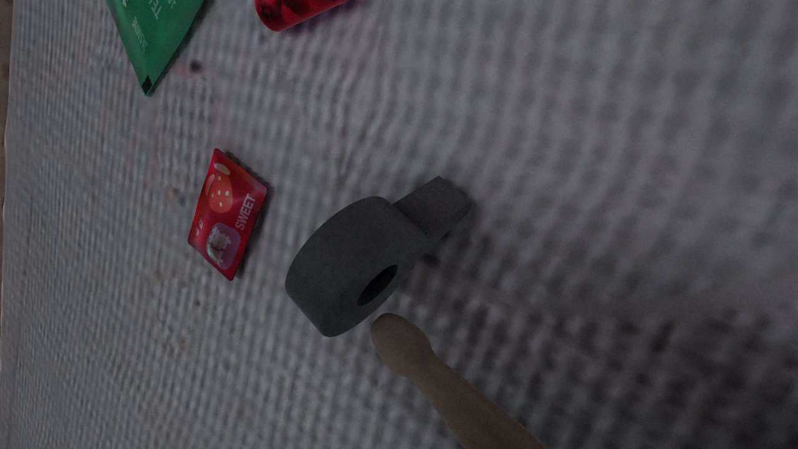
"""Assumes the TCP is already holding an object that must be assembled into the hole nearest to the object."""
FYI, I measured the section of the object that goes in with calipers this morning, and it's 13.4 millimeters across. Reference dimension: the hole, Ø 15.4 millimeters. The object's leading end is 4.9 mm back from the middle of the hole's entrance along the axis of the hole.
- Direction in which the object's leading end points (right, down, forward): [-0.72, -0.64, 0.28]
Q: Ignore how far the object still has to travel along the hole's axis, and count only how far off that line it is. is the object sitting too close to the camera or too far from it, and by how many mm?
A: too far from the camera, 6 mm
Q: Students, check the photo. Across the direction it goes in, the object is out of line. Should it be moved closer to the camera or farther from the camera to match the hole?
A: Closer
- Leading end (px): [376, 319]
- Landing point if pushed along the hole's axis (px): [364, 307]
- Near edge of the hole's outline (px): [373, 278]
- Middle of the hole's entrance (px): [378, 285]
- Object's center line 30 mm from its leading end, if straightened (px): [456, 402]
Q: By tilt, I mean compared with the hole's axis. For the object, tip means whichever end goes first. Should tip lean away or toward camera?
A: away
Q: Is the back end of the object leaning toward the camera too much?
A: No
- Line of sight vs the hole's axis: 74°
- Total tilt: 4°
